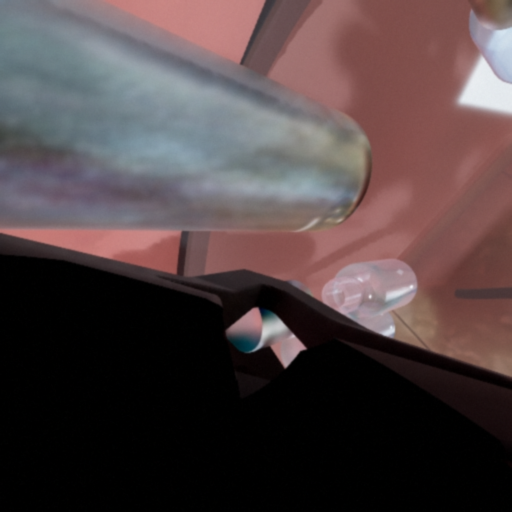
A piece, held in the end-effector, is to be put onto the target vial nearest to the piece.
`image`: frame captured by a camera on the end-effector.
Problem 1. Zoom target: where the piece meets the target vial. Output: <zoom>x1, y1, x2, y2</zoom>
<zoom>170, 170, 410, 410</zoom>
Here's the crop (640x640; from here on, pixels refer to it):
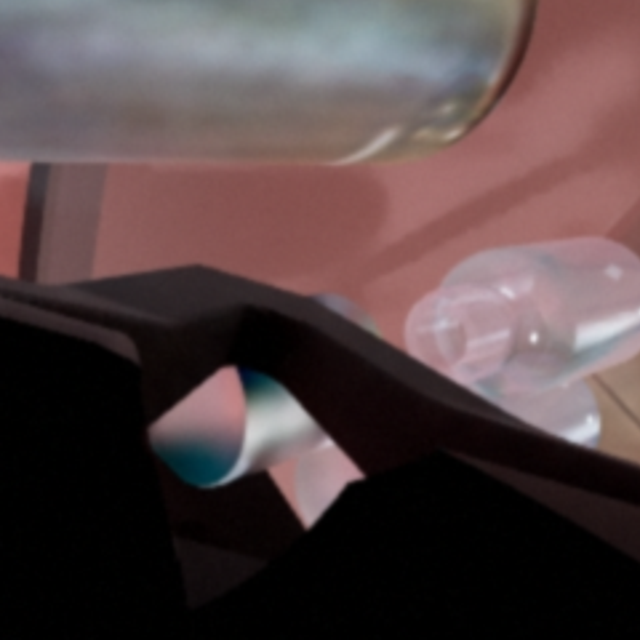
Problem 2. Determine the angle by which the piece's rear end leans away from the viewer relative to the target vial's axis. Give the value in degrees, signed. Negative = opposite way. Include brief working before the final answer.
Leading end at (331, 365)
20 mm back along its center line: (200, 398)
If it were straight, that would be at (201, 397)
The difference has a component of 1.2 px away from the viewer
At about 6.65 px/mm, that's 1.2 / 6.65 = 0.2 mm
Its rear end leans asin(0.2 / 20) = 1° that way, so its leading end points toward the viewer
Answer: +1
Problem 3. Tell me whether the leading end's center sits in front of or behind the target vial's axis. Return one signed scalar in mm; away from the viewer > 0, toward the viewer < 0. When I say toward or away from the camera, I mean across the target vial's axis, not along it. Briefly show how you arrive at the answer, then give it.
Leading end at (331, 365), target vial at (440, 338)
Gap along the axis ≈ 29.6 mm
Pushed straight on, it lands at (469, 332)
Its miss has a component of 29.9 px toward the viewer
Scale that way ≈ 6.17 px/mm
Offset = 29.9 / 6.17 = 4.8 mm
Answer: -4.8
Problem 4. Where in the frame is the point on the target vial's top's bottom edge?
(452, 381)
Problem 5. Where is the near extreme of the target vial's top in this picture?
(477, 329)
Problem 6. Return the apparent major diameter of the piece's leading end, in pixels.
148 px
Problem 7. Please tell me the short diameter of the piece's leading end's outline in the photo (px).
109 px
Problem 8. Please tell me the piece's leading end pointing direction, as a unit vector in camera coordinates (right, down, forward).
[0.72, -0.05, 0.69]
